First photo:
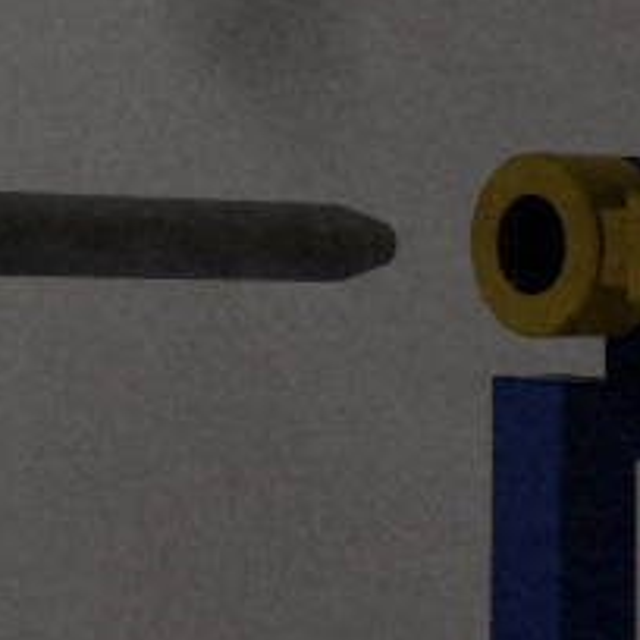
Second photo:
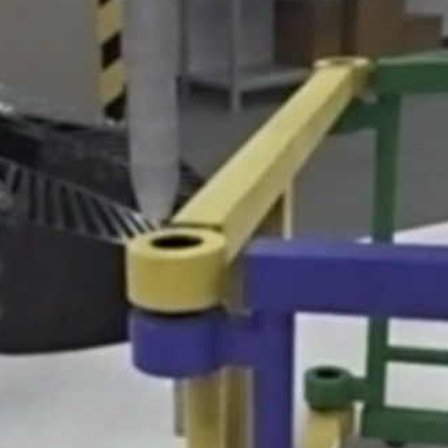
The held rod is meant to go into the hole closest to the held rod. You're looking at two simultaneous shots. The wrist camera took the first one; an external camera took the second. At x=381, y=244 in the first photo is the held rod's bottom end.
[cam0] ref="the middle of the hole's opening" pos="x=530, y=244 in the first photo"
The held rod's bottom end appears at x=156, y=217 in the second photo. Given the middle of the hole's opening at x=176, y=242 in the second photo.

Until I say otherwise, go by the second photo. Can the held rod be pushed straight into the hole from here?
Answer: No. Move the held rod 3 mm to the right and 10 mm away from the viewer. Then push it straight in.
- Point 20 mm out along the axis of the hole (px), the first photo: x=328, y=244
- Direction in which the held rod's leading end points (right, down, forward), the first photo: [0.80, 0.10, 0.60]
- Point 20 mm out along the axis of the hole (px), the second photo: x=173, y=97
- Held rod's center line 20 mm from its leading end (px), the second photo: x=150, y=60
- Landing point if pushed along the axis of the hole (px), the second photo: x=158, y=263
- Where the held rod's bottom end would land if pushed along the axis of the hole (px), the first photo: x=442, y=244
